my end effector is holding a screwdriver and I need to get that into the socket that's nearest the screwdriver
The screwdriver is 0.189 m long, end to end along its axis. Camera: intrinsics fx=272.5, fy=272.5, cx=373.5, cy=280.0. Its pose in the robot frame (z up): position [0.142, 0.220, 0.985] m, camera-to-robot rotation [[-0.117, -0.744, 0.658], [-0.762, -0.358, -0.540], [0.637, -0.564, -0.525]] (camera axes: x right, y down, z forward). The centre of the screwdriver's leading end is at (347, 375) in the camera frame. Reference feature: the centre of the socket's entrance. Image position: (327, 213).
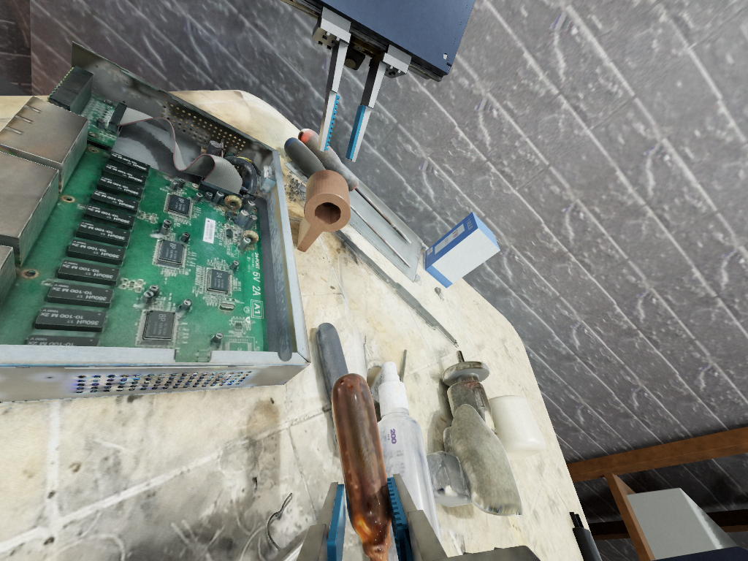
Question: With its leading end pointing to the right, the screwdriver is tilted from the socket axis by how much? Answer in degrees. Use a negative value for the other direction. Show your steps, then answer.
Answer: Leading end at (347, 375)
50 mm back along its center line: (363, 467)
If it were straight, that would be at (352, 469)
The difference has a component of 11.0 px to the right
At about 1.91 px/mm, that's 11.0 / 1.91 = 5.8 mm
Its rear end leans asin(5.8 / 50) = 7° that way, so its leading end points to the left
Final answer: -7
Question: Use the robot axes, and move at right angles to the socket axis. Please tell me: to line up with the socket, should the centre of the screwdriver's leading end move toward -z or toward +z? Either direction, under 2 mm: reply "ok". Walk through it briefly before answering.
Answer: Move to the right ≈ -11.6 mm, along [0.00, -0.82, 0.57]
Move further from the camera ≈ 3.9 mm, along [0.00, -0.57, -0.82]
z: -11.6 × 0.57 + 3.9 × -0.82 = -9.8 mm
Final answer: -z
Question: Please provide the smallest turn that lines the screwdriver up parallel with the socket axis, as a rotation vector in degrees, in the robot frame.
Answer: [0, -2, -7]
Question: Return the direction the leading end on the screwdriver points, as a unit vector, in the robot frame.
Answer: [0.99, 0.12, -0.03]
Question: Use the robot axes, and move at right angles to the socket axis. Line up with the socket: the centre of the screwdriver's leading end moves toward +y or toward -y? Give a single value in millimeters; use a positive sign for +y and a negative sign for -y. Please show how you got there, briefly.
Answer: Move to the right ≈ -11.6 mm, along [0.00, -0.82, 0.57]
Move further from the camera ≈ 3.9 mm, along [0.00, -0.57, -0.82]
y: -11.6 × -0.82 + 3.9 × -0.57 = 7.3 mm
Final answer: 7.3
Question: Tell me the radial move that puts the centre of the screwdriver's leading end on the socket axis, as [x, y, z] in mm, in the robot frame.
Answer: [0.0, 7.3, -9.9]
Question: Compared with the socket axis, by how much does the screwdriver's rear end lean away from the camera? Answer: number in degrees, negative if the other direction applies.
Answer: 3
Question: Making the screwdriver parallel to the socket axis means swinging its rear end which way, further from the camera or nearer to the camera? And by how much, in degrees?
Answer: 3° nearer
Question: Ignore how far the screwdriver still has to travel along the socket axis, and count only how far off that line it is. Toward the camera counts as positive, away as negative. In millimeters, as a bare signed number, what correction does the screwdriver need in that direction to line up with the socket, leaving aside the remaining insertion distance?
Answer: -3.9
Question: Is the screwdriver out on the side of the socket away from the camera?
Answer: No
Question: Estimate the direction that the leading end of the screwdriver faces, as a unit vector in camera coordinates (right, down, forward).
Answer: [-0.23, -0.77, 0.60]
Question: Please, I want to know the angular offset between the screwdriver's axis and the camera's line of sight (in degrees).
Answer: 71
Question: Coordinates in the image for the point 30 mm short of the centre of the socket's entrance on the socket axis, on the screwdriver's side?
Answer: (327, 231)
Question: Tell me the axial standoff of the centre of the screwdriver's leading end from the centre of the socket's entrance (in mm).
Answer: 183.5
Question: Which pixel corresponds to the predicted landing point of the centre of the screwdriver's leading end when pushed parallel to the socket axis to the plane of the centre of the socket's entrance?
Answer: (338, 210)
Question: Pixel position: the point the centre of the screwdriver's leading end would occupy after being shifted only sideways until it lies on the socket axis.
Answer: (329, 379)
